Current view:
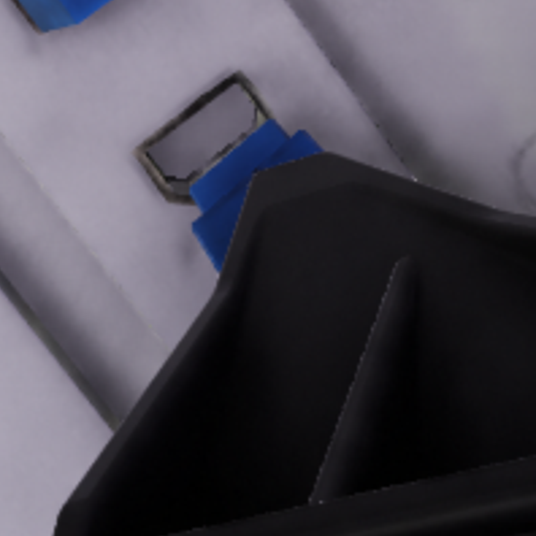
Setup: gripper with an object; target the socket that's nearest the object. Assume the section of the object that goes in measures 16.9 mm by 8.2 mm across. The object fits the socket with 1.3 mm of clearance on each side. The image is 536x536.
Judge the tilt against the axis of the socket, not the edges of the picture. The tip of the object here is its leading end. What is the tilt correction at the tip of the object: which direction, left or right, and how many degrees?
Right, 8°

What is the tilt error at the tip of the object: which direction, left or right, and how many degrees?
Left, 8°

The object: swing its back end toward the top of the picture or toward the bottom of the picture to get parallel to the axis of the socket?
Up

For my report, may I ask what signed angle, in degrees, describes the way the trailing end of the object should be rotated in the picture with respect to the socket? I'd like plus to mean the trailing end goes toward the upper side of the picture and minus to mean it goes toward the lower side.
+11°

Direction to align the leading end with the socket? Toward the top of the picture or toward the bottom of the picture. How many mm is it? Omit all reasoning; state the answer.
0.4 mm down

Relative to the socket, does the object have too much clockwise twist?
No.

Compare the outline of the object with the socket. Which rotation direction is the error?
Counterclockwise
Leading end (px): (244, 170)
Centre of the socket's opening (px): (211, 143)
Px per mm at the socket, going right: 6.0
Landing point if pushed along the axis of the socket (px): (222, 140)
